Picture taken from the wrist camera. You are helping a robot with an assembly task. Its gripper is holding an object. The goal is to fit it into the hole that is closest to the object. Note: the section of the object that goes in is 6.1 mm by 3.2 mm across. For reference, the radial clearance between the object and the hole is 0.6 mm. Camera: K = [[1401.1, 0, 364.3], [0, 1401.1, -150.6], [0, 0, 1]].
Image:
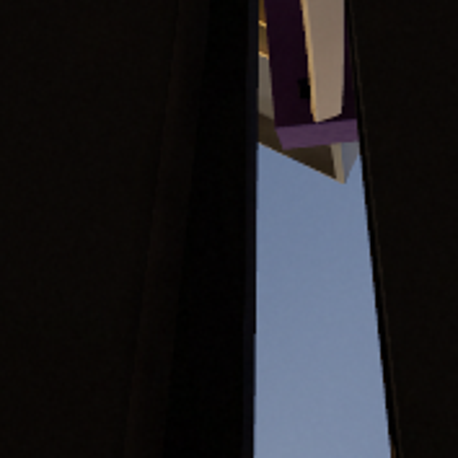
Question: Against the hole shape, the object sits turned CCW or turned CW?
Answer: CCW
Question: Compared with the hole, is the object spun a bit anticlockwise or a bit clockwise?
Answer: anticlockwise
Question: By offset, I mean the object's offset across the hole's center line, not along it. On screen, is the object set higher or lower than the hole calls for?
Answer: lower
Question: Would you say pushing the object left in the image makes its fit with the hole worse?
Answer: No
